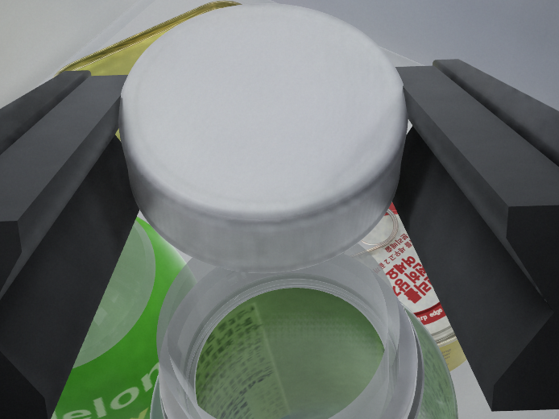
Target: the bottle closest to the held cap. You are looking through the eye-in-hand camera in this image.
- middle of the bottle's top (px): [275, 321]
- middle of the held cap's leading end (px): [264, 154]
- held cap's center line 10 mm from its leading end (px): [263, 110]
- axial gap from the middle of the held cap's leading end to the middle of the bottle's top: 9 mm
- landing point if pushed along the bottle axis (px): [272, 191]

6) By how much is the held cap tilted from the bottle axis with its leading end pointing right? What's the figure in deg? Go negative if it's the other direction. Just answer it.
-7

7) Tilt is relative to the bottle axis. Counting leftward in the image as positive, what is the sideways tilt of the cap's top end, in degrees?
-7°

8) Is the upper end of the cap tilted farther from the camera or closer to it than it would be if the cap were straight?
closer

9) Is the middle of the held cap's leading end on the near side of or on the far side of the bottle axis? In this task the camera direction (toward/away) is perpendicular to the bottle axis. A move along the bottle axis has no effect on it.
far side
